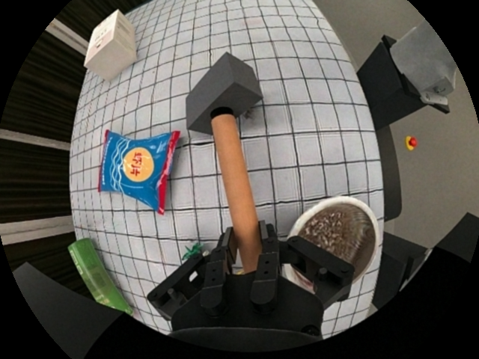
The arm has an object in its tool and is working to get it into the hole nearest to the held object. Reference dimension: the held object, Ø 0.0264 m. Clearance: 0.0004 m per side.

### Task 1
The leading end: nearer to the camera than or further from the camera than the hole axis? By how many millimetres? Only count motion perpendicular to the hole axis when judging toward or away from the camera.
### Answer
2.2 mm nearer
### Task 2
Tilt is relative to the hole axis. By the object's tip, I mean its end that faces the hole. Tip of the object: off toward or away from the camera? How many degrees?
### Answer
Toward, 9°
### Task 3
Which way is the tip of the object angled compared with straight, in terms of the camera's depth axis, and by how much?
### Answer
Toward the camera, 9°
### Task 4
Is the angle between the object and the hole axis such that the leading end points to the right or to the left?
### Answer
left
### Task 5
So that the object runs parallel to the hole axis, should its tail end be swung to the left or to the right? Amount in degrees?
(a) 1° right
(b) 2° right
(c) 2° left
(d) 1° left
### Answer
c
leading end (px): (222, 119)
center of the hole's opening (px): (221, 114)
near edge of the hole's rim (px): (220, 106)
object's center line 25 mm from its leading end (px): (227, 140)
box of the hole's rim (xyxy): [210, 106, 233, 120]
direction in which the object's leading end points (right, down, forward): [-0.22, -0.97, 0.10]
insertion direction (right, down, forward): [-0.18, -0.95, 0.25]
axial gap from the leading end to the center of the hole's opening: 9.9 mm
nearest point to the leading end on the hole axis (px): (222, 120)
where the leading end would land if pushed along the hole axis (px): (221, 112)
